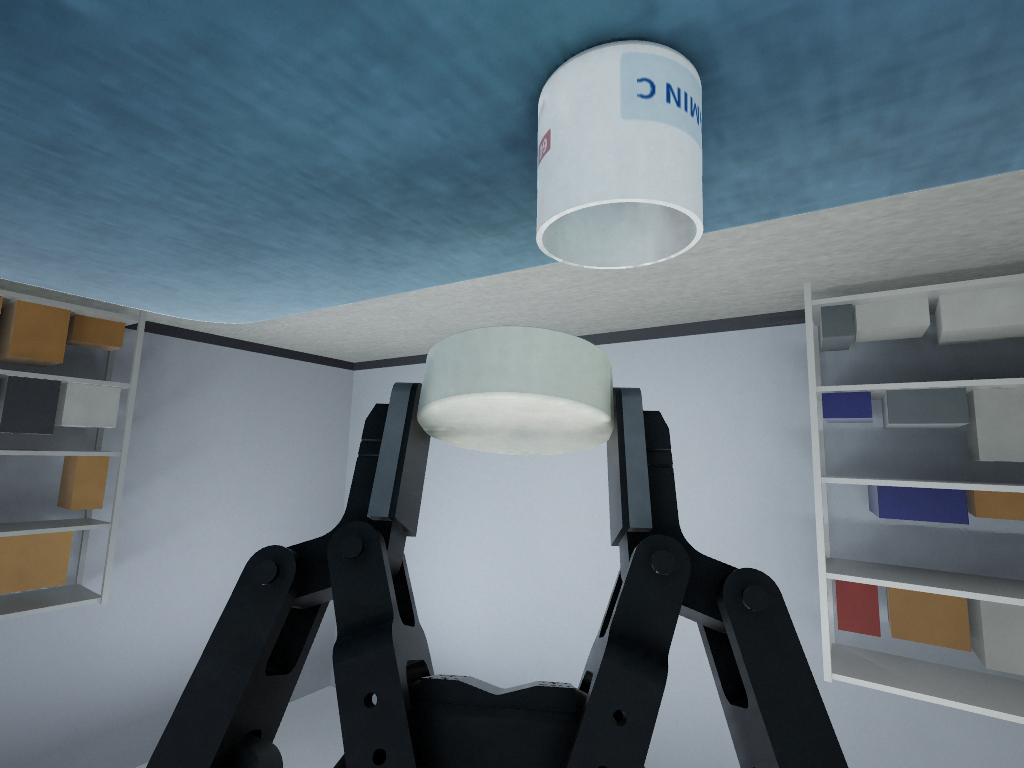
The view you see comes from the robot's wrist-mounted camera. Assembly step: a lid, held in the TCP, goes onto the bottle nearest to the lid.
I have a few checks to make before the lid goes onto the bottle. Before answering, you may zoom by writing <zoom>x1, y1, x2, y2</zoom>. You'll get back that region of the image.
<zoom>220, 0, 800, 580</zoom>
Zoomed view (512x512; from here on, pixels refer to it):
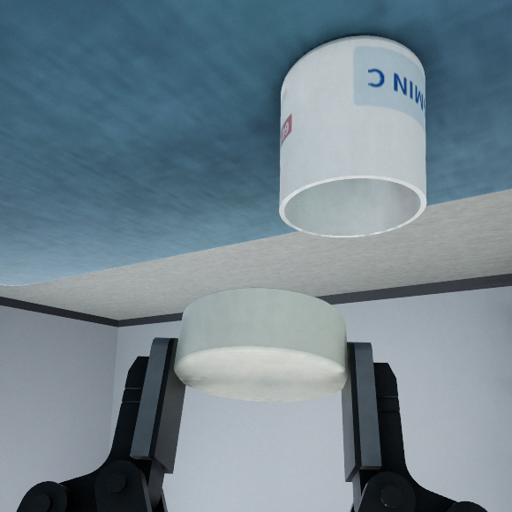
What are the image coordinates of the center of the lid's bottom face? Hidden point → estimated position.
(263, 325)
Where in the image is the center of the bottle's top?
(350, 211)
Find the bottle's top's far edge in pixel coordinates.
(344, 237)
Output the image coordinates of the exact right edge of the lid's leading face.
(345, 326)
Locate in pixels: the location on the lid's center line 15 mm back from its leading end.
(261, 368)
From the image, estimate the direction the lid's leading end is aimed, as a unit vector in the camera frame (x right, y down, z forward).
[0.05, -0.93, 0.37]
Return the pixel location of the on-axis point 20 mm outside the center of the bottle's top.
(350, 268)
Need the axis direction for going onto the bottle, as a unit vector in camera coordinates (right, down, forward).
[0.03, -0.99, 0.14]
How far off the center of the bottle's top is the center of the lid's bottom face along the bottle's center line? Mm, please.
40.2 mm
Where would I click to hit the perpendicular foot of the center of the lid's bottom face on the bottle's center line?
(350, 327)
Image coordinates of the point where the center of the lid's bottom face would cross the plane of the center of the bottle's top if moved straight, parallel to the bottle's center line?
(267, 209)
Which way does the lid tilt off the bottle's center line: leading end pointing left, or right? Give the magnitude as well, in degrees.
0 degrees
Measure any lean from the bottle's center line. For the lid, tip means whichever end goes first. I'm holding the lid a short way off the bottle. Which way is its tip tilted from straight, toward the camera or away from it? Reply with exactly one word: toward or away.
away
